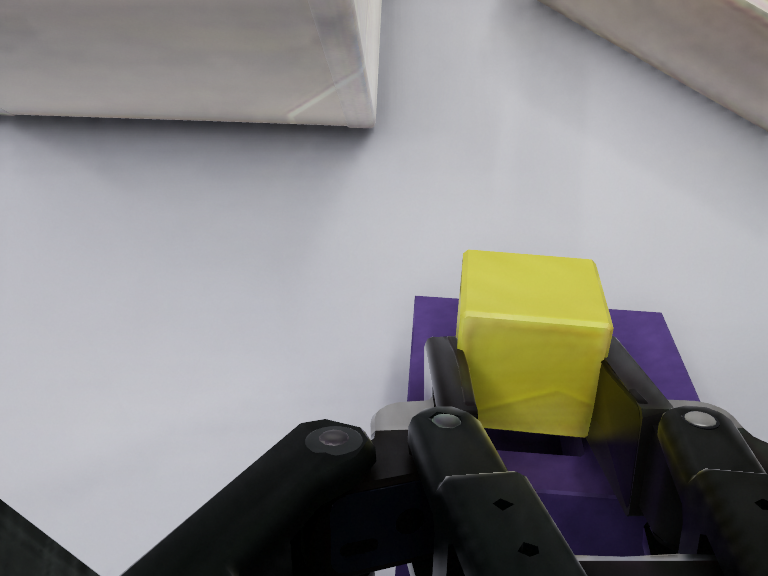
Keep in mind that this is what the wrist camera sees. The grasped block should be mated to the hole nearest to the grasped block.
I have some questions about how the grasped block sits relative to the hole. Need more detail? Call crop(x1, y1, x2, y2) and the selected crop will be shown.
crop(350, 210, 670, 530)
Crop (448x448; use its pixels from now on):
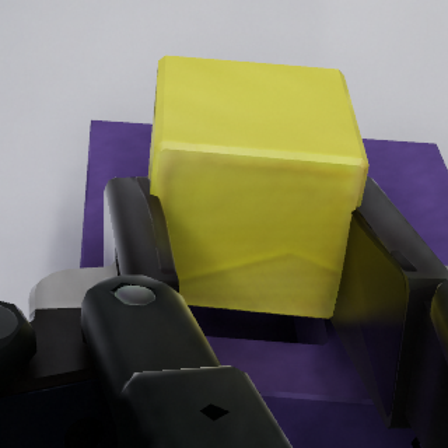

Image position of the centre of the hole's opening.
(221, 276)

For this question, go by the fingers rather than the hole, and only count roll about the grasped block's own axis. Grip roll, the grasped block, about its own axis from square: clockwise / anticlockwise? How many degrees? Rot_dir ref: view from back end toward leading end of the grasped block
6.9 degrees clockwise

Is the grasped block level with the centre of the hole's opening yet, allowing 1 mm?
No

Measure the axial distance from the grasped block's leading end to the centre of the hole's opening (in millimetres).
4.6

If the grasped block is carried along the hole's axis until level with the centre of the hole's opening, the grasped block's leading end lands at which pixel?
(230, 278)

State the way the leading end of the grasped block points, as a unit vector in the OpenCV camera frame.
[-0.03, 0.86, 0.51]

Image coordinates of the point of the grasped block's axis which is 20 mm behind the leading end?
(249, 157)

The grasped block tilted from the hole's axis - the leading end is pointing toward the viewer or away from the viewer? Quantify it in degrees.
0.8 degrees toward

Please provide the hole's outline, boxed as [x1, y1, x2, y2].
[126, 217, 329, 345]

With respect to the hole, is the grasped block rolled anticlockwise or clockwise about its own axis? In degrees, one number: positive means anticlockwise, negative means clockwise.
-2.2

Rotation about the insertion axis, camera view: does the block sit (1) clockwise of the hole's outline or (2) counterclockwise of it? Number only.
1

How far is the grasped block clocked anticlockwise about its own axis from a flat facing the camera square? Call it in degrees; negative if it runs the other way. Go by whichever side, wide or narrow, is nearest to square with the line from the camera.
+7.8

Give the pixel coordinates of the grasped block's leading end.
(233, 257)

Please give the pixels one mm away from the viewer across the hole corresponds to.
3.8
